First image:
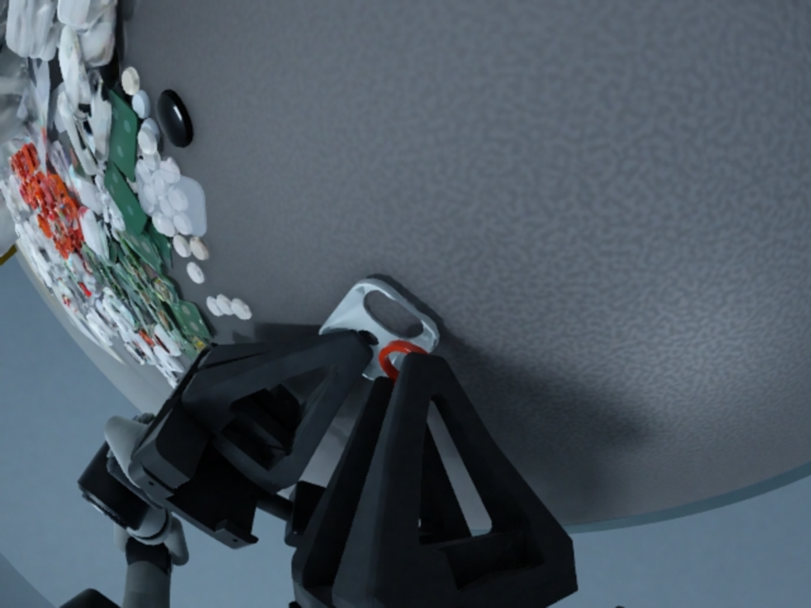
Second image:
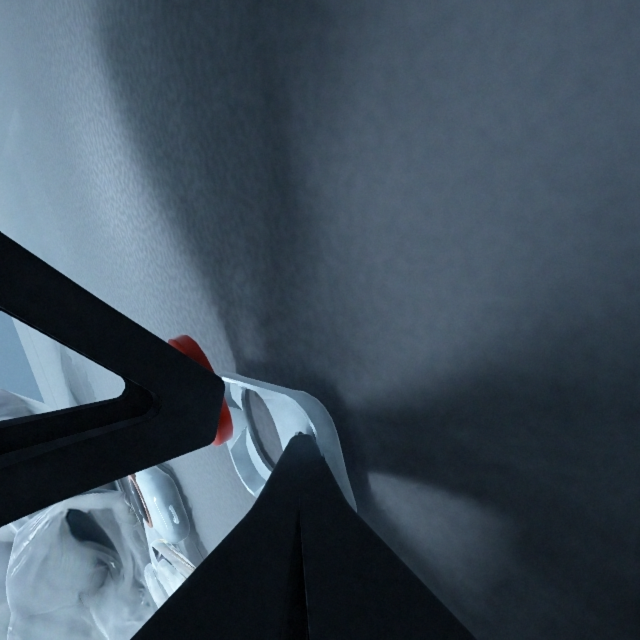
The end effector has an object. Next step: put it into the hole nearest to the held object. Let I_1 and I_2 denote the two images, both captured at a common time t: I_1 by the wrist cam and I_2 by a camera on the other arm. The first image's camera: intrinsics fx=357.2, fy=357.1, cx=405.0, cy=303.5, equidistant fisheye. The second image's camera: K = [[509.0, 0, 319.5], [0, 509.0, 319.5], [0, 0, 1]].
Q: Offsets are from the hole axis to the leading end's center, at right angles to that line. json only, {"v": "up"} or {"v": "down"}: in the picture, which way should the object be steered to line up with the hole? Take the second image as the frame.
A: {"v": "down"}
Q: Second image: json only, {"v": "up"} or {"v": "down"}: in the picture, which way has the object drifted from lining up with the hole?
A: {"v": "up"}
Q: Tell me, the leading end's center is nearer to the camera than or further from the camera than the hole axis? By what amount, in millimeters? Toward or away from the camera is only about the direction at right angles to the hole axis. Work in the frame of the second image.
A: further, 4.4 mm
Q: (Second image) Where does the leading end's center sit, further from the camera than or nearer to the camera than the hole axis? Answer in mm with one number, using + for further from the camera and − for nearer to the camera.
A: +4.4
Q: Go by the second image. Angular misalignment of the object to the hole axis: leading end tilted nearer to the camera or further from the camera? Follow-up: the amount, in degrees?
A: nearer, 2°
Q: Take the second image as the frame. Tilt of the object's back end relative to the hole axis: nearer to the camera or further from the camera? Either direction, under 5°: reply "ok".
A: ok
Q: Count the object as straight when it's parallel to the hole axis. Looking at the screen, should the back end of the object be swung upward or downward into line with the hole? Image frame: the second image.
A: upward
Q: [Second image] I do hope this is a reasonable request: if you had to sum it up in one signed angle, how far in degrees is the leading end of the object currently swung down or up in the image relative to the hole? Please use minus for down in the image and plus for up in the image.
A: +3°
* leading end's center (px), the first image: (417, 368)
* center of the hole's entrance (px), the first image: (371, 338)
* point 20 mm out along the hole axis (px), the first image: (347, 377)
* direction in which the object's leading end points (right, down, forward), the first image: [0.42, -0.58, 0.69]
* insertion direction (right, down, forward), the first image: [0.38, -0.63, 0.68]
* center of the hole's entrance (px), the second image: (269, 452)
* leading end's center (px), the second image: (206, 386)
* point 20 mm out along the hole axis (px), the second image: (192, 493)
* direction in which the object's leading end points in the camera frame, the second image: [0.78, -0.38, 0.50]
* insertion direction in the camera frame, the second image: [0.79, -0.31, 0.53]
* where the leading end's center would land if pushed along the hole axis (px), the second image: (228, 377)
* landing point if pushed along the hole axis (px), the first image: (423, 355)
